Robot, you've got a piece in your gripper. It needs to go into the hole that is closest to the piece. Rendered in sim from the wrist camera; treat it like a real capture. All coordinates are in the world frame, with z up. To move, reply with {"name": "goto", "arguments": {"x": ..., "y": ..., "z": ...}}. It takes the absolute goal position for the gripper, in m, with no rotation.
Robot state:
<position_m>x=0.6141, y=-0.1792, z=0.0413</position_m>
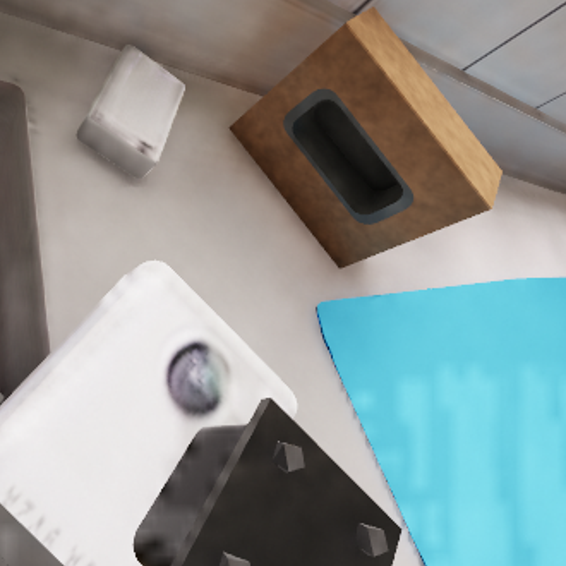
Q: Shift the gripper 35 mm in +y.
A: {"name": "goto", "arguments": {"x": 0.6141, "y": -0.1442, "z": 0.0413}}
